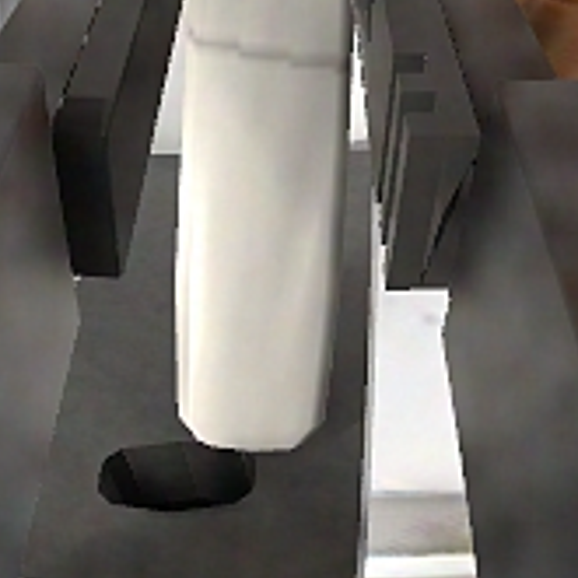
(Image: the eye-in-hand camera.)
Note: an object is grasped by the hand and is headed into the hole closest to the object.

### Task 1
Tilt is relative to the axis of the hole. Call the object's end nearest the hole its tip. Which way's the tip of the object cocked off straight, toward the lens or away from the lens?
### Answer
Toward
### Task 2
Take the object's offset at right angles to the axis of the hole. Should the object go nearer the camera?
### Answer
No
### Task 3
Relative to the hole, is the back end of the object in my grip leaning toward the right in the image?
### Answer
Yes
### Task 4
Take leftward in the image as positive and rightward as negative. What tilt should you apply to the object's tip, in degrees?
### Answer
-13°
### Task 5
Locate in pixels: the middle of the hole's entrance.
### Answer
[176, 475]
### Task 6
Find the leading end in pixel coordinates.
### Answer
[249, 442]
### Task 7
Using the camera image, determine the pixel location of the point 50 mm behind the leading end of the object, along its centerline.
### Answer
[270, 108]
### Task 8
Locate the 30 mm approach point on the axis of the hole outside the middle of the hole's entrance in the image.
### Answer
[133, 349]
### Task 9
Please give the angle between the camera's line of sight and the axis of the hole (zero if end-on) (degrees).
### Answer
34 deg
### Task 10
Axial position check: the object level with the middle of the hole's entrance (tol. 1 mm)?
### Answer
No
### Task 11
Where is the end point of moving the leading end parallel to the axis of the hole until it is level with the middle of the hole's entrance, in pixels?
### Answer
[257, 473]
